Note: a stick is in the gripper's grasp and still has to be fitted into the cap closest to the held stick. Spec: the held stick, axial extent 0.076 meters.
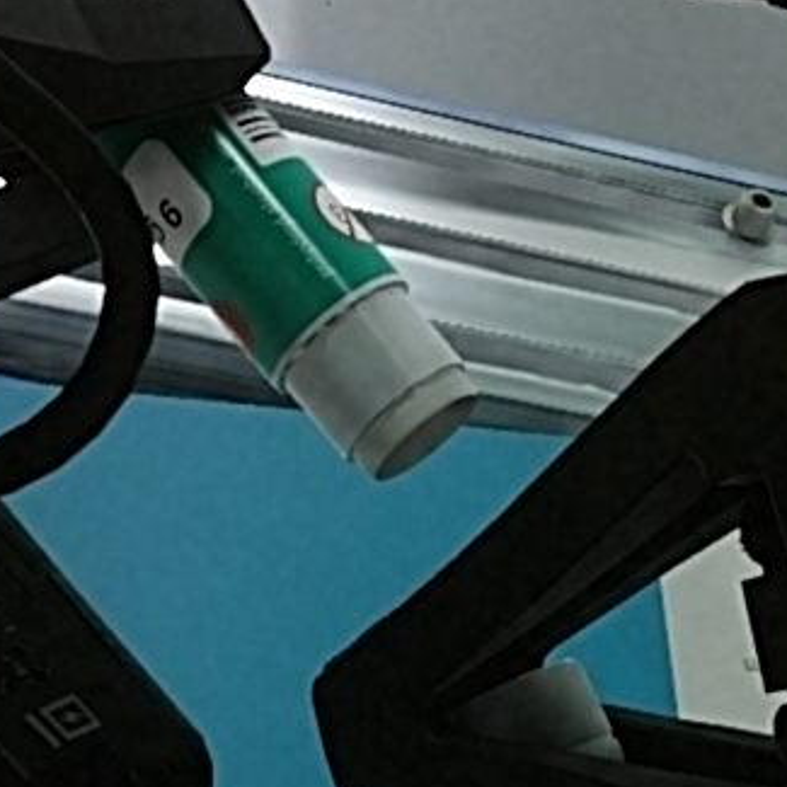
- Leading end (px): (428, 440)
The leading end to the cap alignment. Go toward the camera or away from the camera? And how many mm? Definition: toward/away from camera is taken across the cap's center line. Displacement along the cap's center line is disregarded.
Hard to tell from this view: probably between 2.0 mm toward and 8.0 mm away. A closer look or another angle would help.
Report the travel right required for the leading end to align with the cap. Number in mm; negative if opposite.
-5.1
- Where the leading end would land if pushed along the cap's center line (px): (541, 677)
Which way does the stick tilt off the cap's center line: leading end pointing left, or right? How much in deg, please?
14.2 degrees right
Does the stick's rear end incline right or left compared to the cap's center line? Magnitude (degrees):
14.2 degrees left
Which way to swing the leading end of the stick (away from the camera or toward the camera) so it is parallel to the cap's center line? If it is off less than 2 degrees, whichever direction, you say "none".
none
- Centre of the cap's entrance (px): (500, 696)
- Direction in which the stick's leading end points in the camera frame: [0.64, 0.77, -0.06]
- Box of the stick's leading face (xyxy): [374, 393, 481, 485]
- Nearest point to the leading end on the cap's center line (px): (387, 458)
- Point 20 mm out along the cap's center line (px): (425, 538)
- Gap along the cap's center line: 30.2 mm
